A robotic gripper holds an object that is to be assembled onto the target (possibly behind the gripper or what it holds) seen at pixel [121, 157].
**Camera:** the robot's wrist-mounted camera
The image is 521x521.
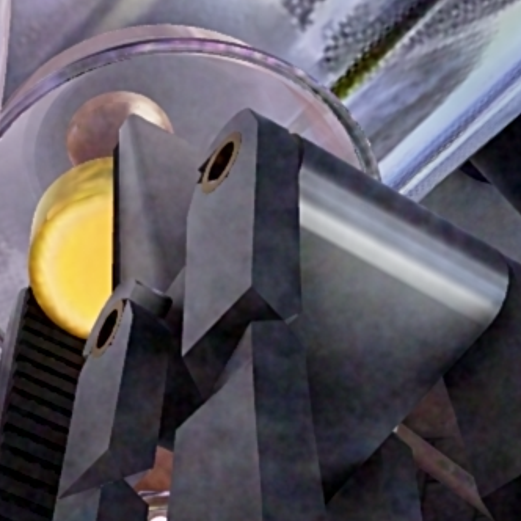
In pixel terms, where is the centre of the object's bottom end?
[114, 232]
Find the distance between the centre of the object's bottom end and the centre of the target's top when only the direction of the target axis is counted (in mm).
31.7 mm
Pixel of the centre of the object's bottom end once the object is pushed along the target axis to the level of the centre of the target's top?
[108, 158]
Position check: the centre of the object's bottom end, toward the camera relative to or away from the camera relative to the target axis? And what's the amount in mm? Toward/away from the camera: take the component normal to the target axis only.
0.0 mm
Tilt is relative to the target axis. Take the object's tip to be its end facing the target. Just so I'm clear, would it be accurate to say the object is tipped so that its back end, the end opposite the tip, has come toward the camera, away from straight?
Yes
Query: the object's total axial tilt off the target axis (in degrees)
3 degrees
